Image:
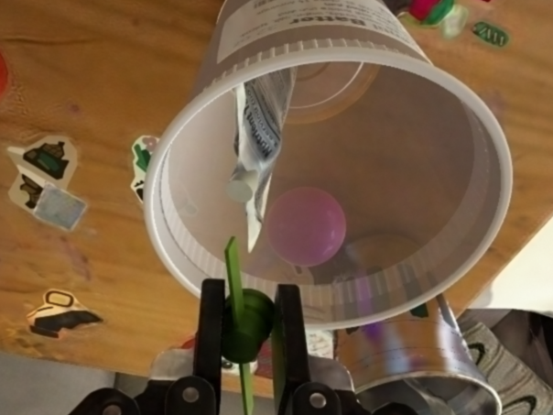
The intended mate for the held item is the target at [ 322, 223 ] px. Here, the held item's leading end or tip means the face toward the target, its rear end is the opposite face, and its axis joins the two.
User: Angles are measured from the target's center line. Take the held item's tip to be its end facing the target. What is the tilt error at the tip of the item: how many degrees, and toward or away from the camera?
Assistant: 17° away from the camera
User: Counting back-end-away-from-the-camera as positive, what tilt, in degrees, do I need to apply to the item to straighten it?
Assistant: 17 degrees
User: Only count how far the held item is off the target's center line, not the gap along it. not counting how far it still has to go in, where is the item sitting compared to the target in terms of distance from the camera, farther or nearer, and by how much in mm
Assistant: farther, 19.3 mm
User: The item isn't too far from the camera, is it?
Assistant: Yes, it is.
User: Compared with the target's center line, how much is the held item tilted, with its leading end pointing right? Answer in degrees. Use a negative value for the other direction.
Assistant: +9
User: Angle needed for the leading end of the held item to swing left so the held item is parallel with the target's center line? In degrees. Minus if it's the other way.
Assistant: +9
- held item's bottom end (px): (249, 310)
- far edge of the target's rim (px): (320, 326)
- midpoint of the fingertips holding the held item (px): (248, 301)
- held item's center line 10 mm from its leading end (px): (244, 328)
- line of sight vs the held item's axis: 36 deg
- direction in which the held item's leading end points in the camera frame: [0.19, -0.48, 0.85]
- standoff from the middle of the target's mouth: 19.8 mm
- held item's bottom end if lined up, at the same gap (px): (328, 266)
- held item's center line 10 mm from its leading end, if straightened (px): (249, 335)
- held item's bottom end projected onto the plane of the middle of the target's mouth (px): (250, 267)
